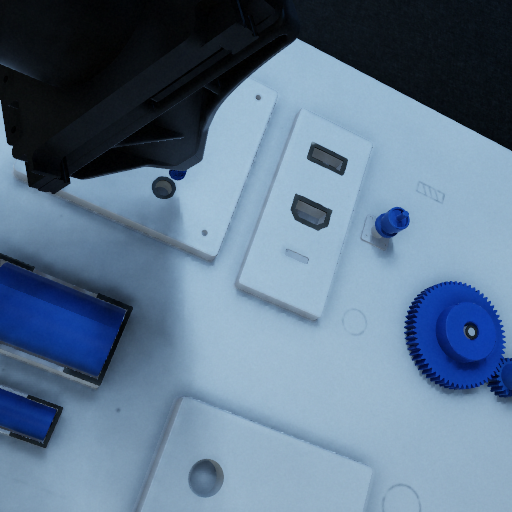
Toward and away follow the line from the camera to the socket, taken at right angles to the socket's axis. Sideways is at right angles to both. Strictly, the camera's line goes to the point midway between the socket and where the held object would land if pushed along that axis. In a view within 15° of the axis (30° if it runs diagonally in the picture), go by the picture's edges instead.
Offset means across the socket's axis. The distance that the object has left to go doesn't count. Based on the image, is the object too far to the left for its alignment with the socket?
No
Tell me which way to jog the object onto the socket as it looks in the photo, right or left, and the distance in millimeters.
Left, 3.0 millimeters
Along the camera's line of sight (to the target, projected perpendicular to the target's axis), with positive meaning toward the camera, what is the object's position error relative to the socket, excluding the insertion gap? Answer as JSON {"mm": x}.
{"mm": -2.1}
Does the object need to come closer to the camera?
Yes.
